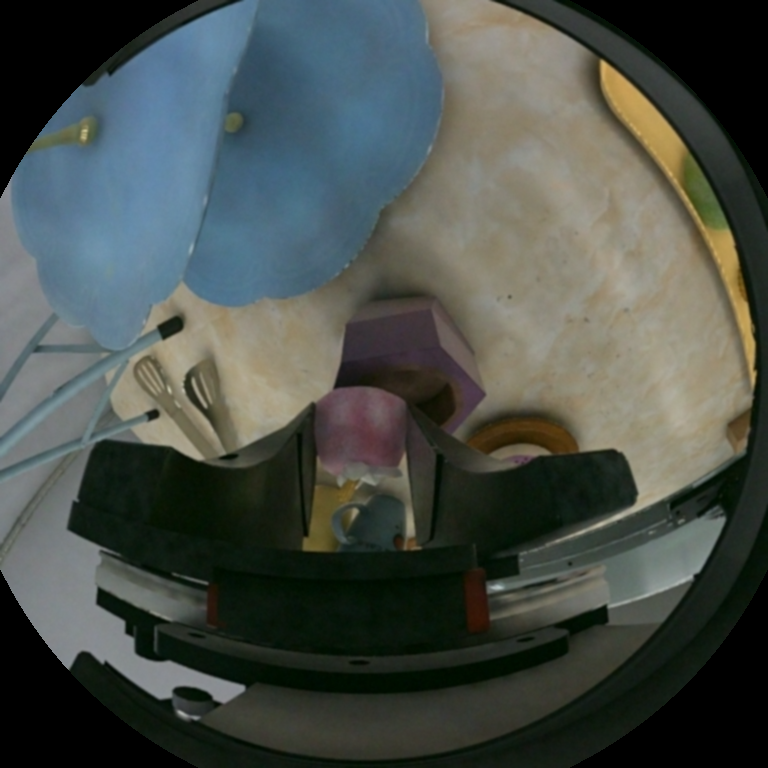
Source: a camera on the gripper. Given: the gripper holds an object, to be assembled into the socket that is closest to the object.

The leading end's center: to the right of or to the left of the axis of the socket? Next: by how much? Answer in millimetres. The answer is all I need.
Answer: 24 mm left
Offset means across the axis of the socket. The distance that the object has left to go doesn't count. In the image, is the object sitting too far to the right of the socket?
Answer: No
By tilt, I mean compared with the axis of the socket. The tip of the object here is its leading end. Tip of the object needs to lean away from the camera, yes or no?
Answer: Yes
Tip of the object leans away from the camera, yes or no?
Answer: No
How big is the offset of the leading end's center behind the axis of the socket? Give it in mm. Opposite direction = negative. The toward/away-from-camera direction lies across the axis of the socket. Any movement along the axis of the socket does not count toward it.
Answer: -1
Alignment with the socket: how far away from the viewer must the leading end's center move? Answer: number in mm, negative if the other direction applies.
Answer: +1
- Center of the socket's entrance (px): [403, 408]
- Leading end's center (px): [361, 413]
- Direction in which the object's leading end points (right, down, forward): [-0.02, -0.80, 0.59]
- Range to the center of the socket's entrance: 16.4 cm
